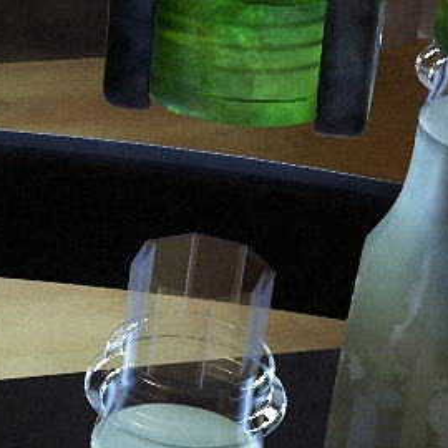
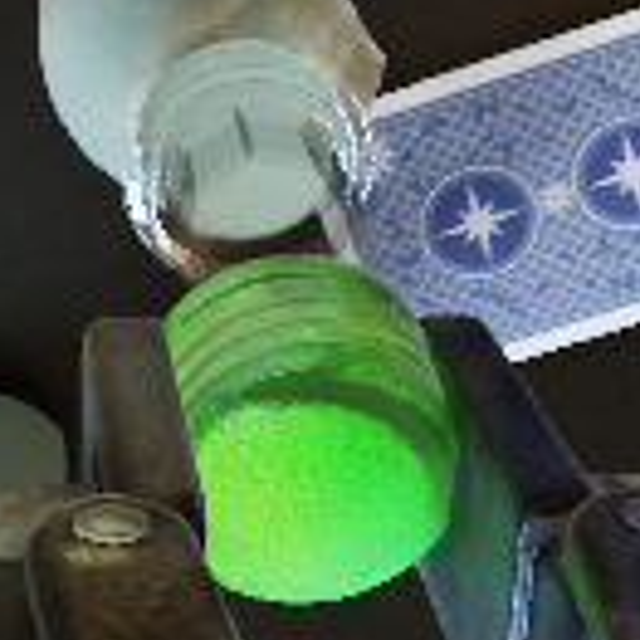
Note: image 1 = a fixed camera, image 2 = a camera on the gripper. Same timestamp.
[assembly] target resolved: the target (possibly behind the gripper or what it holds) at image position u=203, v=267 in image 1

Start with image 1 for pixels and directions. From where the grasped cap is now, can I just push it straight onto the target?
Not yet. Swing the grasped cap's tail end 9° toward the viewer, pivoting on its leading end. Move the grasped cap 1.1 mm to the left and 1.9 mm toward the viewer. Then slide it straight on.
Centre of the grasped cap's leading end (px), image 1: [235, 98]
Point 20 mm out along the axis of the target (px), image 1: [221, 142]
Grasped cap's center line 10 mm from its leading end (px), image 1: [243, 29]
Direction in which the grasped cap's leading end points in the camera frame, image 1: [-0.09, 0.94, 0.34]
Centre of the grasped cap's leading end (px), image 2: [285, 370]
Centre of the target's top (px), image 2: [267, 240]
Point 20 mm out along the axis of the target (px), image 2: [290, 322]
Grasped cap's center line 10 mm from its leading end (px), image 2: [301, 438]
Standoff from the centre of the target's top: 26.0 mm
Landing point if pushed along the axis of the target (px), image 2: [257, 258]
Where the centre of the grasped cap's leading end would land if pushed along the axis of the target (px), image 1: [212, 262]
